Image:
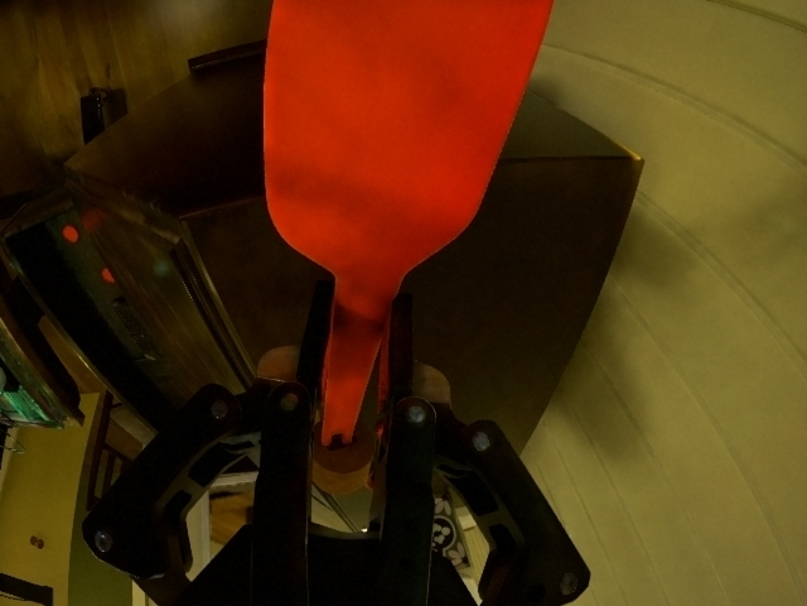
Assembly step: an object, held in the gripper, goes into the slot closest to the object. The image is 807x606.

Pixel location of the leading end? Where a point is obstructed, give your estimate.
(336, 441)
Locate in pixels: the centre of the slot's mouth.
(341, 442)
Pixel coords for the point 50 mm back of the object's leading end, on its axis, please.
(340, 415)
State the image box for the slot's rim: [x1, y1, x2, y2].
[326, 434, 357, 451]
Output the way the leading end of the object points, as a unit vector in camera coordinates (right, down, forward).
[-0.21, 0.62, 0.76]
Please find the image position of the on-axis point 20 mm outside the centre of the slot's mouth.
(343, 429)
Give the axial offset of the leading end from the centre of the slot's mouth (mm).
3 mm
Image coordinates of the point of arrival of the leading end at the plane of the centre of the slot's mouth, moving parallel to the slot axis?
(335, 442)
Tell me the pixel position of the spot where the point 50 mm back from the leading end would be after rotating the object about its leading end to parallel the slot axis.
(339, 402)
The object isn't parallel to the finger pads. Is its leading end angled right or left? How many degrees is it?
left, 1°
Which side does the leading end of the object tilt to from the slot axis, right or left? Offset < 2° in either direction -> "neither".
neither
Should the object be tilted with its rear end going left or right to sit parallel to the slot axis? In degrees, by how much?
left, 1°
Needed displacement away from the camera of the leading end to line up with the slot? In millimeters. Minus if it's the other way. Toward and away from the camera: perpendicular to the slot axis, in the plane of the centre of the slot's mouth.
1
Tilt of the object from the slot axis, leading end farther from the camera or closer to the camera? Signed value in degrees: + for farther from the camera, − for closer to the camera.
9
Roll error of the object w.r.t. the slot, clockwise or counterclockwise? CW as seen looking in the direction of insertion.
clockwise
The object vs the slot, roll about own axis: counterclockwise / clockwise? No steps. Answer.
clockwise
